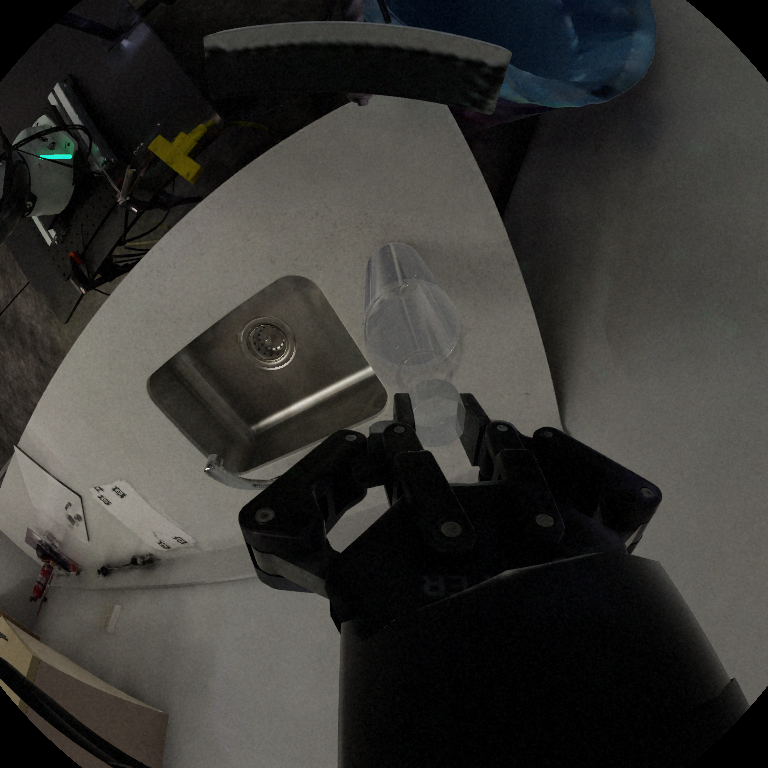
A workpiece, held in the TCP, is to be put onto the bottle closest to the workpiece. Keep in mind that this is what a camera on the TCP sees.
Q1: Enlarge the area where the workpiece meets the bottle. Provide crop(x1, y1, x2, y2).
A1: crop(360, 320, 480, 440)
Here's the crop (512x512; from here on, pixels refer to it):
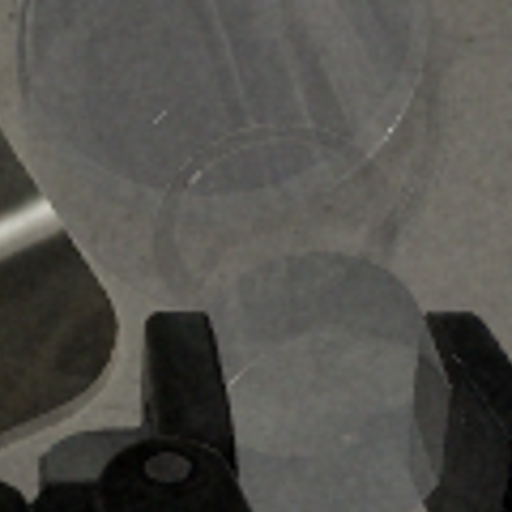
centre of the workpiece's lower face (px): (309, 359)
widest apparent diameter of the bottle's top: 249 px
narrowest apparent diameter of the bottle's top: 210 px
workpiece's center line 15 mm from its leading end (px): (327, 431)
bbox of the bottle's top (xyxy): [154, 129, 399, 343]
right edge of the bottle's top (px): (399, 208)
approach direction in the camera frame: [-0.04, -0.54, 0.84]
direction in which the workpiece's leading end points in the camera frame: [-0.01, -0.49, 0.87]
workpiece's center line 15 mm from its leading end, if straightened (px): (329, 437)
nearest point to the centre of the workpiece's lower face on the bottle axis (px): (303, 336)
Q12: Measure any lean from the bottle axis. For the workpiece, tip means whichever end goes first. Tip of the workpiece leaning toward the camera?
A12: No
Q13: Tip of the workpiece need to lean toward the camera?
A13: Yes
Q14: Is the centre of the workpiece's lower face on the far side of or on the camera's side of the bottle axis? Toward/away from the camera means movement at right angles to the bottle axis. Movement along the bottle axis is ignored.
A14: far side
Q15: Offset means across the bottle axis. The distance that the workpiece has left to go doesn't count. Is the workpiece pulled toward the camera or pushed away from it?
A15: pushed
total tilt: 3°
